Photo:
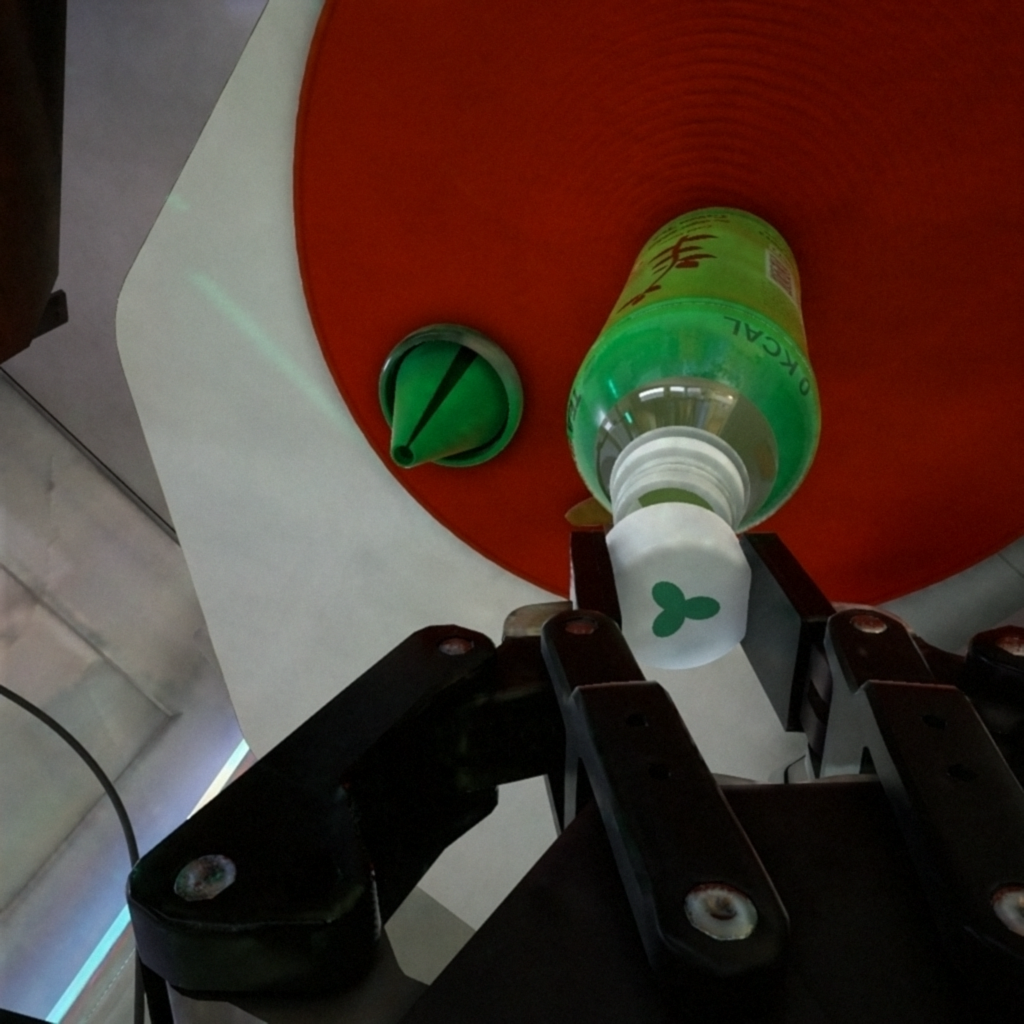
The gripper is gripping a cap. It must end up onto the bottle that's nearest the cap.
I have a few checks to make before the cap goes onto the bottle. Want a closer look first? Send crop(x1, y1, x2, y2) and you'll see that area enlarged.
crop(550, 470, 760, 680)
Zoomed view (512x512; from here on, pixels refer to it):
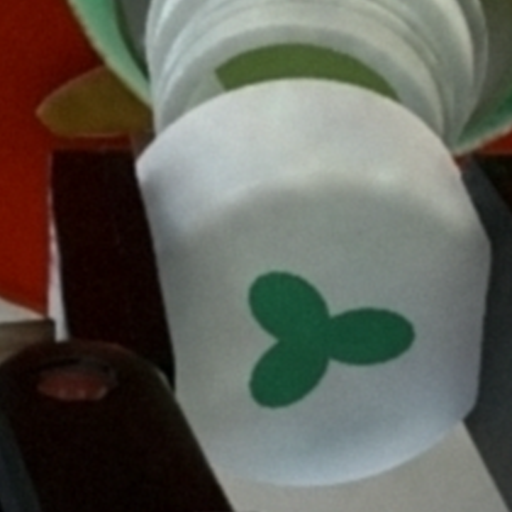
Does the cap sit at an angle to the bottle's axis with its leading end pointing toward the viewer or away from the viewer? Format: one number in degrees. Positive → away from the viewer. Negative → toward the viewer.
4
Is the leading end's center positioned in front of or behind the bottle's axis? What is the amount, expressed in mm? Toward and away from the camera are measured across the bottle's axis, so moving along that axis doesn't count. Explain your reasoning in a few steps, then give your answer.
Leading end at (287, 233), bottle at (296, 148)
Gap along the axis ≈ 11.5 mm
Pushed straight on, it lands at (298, 163)
Its miss has a component of 15.0 px away from the viewer
Scale that way ≈ 9.49 px/mm
Offset = 15.0 / 9.49 = 1.6 mm
=> 1.6 mm behind
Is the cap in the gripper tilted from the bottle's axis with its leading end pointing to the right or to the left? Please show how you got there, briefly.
Leading end at (287, 233)
10 mm back along its center line: (305, 295)
If it were straight, that would be at (276, 299)
The difference has a component of 28.4 px to the right
At about 12.52 px/mm, that's 28.4 / 12.52 = 2.3 mm
Its tail end leans asin(2.3 / 10) = 13° that way, so its leading end points to the left
=> left
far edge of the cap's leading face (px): (265, 380)
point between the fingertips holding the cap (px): (297, 263)
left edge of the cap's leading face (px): (109, 222)
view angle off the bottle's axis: 31 degrees
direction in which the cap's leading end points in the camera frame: [0.01, -0.45, 0.89]
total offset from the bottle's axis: 1.6 mm
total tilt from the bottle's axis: 14 degrees
